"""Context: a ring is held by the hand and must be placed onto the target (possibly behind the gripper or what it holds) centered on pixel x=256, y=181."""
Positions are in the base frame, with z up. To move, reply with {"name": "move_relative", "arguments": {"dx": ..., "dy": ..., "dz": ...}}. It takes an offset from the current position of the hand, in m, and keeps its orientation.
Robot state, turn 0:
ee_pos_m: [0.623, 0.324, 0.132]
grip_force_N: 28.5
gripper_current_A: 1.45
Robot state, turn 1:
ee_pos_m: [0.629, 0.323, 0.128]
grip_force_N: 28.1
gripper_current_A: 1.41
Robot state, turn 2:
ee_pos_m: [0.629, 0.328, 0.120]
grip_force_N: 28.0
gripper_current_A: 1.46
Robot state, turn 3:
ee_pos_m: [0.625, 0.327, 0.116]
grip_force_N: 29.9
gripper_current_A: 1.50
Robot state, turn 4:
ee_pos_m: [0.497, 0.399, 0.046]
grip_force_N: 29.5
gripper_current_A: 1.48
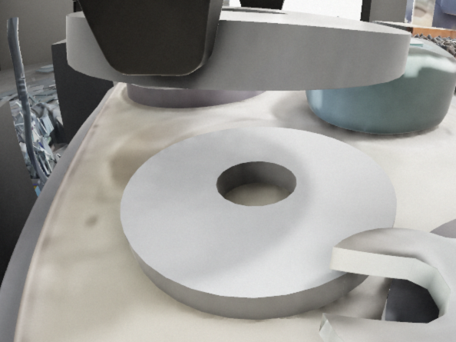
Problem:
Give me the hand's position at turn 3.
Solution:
[0.625, 0.327, 0.116]
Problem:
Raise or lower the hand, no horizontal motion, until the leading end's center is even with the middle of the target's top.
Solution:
{"name": "move_relative", "arguments": {"dx": 0.000, "dy": 0.000, "dz": -0.036}}
